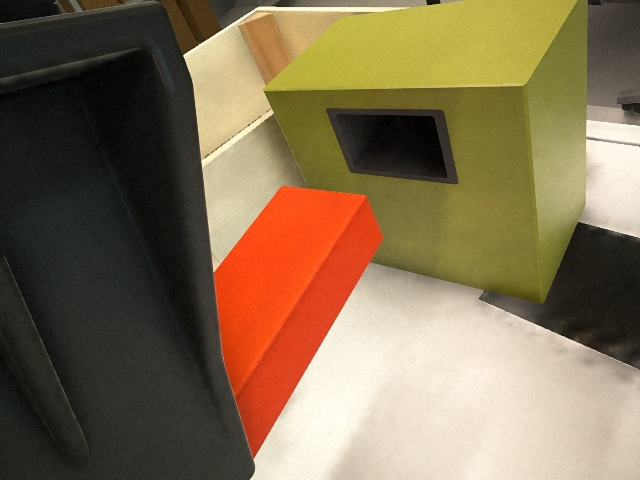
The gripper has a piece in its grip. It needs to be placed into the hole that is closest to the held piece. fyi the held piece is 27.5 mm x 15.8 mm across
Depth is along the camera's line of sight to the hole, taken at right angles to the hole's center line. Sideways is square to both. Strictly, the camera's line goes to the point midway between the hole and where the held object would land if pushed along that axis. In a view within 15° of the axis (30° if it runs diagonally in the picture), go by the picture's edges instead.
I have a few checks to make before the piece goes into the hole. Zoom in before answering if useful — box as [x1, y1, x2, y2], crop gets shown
[60, 30, 450, 420]
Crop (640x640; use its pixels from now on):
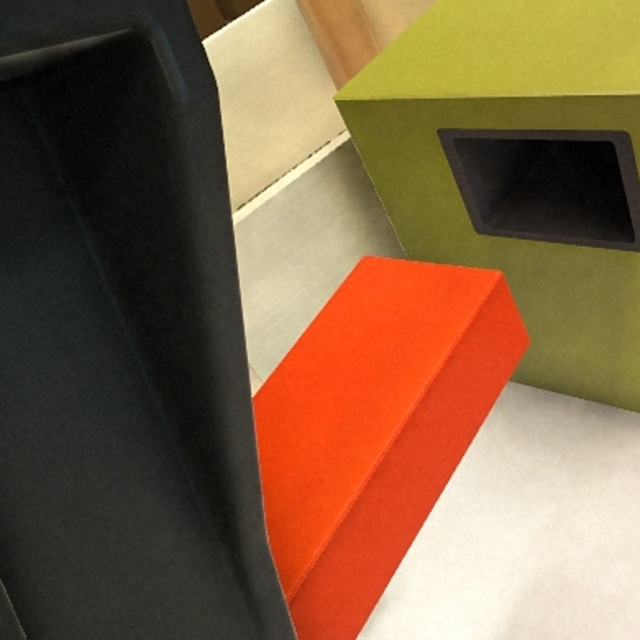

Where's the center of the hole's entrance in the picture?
(541, 189)

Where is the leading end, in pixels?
(446, 296)

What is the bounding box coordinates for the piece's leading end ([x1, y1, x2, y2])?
[362, 253, 533, 341]

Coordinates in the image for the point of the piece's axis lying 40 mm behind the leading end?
(307, 499)

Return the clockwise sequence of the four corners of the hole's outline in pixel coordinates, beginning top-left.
(451, 137), (613, 141), (636, 243), (485, 227)

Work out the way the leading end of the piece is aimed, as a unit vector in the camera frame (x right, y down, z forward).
[0.49, -0.73, 0.47]

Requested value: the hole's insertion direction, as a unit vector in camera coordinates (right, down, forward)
[0.54, -0.70, 0.48]

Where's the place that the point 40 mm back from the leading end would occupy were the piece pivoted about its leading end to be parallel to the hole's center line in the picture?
(294, 489)

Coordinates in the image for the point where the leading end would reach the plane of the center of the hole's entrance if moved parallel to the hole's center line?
(535, 182)

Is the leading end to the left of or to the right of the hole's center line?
Left

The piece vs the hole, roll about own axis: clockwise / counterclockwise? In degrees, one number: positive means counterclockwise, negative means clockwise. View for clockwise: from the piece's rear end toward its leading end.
0

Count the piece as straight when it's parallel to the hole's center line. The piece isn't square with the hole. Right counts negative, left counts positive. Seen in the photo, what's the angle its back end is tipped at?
-3°

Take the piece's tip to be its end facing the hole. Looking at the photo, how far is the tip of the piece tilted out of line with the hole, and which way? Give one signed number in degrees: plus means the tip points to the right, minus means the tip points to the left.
-3°
